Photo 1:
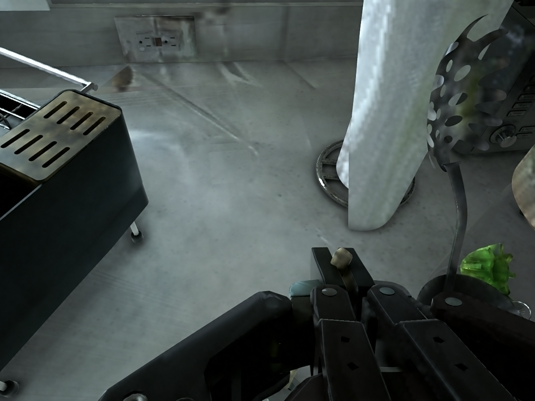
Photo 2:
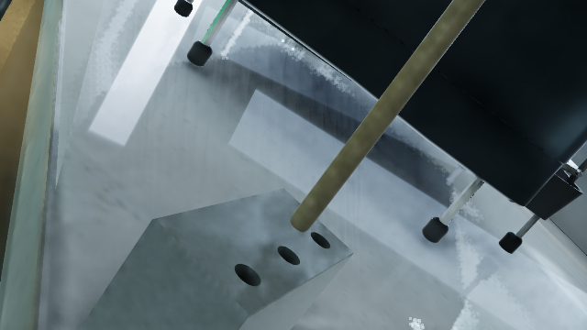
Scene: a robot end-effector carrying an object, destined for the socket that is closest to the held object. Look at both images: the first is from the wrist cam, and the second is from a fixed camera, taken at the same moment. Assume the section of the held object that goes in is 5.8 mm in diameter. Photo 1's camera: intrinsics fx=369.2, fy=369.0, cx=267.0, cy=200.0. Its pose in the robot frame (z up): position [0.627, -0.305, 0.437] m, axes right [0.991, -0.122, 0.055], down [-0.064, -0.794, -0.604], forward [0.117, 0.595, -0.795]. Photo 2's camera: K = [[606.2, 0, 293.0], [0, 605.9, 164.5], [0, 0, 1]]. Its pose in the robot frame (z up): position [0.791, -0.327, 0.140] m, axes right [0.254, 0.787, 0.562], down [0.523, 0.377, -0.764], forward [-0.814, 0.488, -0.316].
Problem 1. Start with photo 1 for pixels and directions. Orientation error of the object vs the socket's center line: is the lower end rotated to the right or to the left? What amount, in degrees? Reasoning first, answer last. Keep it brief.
Lower end at [285, 385]
50 mm back along its center line: [291, 372]
If it were straight, that would be at [292, 372]
The difference has a component of 0.3 px to the left
At about 1.28 px/mm, that's 0.3 / 1.28 = 0.2 mm
Its tail end leans asin(0.2 / 50) = 0° that way
Answer: 0°

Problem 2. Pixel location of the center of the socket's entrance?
[290, 386]

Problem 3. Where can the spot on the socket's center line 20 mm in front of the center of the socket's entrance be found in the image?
[293, 381]

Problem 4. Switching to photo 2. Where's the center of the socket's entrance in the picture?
[288, 255]

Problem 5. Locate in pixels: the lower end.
[297, 226]

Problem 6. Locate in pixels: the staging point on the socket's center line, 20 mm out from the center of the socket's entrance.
[334, 197]

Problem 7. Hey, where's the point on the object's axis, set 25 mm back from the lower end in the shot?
[354, 152]

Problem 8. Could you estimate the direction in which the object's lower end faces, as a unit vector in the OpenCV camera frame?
[-0.56, 0.77, 0.31]

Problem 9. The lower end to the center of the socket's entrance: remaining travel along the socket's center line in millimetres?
5.9 mm

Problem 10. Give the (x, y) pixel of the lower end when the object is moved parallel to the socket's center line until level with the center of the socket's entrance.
[284, 243]

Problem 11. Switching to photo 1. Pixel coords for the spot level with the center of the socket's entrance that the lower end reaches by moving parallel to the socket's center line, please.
[285, 386]

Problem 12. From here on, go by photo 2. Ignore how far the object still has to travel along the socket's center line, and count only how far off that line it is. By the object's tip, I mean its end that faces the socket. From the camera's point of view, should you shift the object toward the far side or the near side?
The near side

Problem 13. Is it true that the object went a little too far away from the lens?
Yes
